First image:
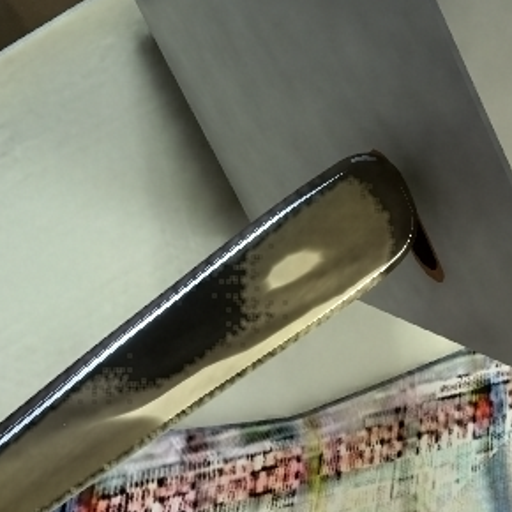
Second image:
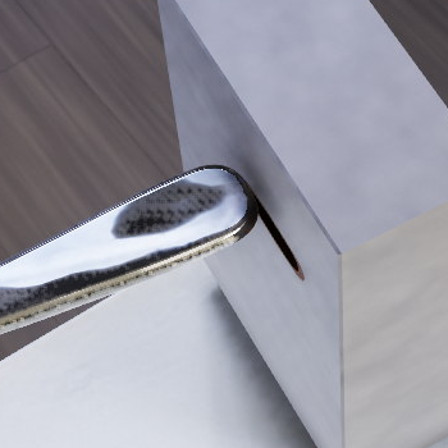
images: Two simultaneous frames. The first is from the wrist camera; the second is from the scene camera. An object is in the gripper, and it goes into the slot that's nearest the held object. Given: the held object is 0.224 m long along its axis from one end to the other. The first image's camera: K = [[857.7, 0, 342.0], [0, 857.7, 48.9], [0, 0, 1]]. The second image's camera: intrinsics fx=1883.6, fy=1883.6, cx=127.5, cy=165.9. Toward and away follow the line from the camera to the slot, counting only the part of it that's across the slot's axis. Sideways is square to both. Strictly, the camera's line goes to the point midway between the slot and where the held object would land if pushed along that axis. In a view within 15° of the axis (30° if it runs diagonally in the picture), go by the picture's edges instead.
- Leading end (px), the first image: (405, 187)
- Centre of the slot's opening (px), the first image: (405, 216)
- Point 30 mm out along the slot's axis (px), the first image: (258, 327)
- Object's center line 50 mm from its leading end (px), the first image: (126, 393)
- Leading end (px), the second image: (250, 189)
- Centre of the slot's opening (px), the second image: (273, 230)
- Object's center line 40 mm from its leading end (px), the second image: (70, 268)
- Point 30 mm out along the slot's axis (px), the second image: (142, 295)
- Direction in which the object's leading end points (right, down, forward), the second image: [0.90, -0.39, 0.18]
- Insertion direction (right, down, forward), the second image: [0.89, -0.43, 0.15]
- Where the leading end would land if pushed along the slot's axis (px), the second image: (254, 186)
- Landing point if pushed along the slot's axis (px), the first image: (411, 183)
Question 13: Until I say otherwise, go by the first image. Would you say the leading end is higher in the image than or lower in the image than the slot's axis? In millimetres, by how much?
Higher, 3.7 mm
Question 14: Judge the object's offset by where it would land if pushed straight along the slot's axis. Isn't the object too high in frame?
Yes
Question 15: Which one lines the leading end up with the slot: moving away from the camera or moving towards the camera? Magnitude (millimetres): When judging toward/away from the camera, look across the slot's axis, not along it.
Away, 9.2 mm
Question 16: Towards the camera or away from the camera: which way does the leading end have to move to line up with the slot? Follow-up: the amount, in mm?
Away, 9.2 mm
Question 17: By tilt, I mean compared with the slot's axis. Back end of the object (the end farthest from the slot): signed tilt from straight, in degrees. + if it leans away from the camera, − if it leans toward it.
-3°
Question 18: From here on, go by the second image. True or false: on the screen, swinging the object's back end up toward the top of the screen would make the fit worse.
True
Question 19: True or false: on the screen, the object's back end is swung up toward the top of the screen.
True
